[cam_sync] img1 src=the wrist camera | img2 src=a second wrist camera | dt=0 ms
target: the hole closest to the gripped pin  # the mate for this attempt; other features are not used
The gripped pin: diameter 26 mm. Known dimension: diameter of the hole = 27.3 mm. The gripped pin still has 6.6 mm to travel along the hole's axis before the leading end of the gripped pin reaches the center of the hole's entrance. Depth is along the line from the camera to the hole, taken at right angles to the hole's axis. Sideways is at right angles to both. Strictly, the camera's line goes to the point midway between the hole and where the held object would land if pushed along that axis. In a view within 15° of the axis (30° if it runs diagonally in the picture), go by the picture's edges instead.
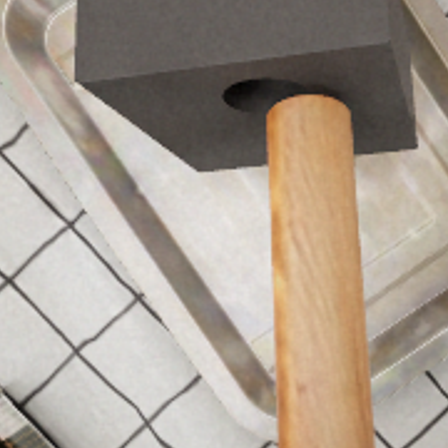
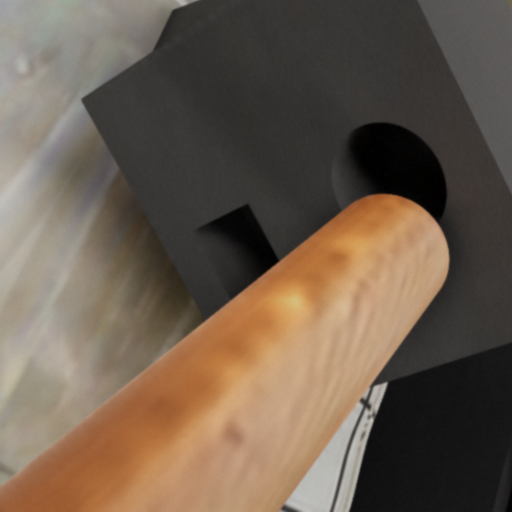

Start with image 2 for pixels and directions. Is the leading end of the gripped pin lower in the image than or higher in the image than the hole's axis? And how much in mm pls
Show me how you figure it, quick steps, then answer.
Leading end at [390, 251], hole at [387, 185]
Gap along the axis ≈ 6.6 mm
Pushed straight in, it lands at [404, 241]
Its miss has a component of 55.2 px toward the bottom of the picture
Scale that way ≈ 4.67 px/mm
Offset = 55.2 / 4.67 = 11.8 mm
Answer: 11.8 mm lower
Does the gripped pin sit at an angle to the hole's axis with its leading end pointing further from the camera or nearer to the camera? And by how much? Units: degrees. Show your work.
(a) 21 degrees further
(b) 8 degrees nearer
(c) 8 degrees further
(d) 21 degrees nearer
If it were straight, the gripped pin would be seen about 35° from end-on
It's seen about 27° from end-on
Its tail end leans 35 - 27 = 8° nearer to the camera, so its leading end points further from the camera
Answer: c
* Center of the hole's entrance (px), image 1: [266, 97]
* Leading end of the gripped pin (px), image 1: [308, 115]
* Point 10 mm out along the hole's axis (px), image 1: [267, 127]
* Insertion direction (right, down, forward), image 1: [-0.06, -0.98, 0.21]
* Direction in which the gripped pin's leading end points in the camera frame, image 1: [-0.07, -0.93, 0.35]
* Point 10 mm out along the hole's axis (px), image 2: [365, 199]
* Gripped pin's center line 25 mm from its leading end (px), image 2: [348, 297]
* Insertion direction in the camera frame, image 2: [0.37, -0.35, 0.86]
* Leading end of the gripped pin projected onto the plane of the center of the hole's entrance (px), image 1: [307, 95]
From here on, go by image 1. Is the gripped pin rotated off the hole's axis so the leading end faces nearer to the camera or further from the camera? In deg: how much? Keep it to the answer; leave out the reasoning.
9 degrees further
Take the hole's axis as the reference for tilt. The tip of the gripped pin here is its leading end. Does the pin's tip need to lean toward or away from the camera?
It needs to lean toward the camera.
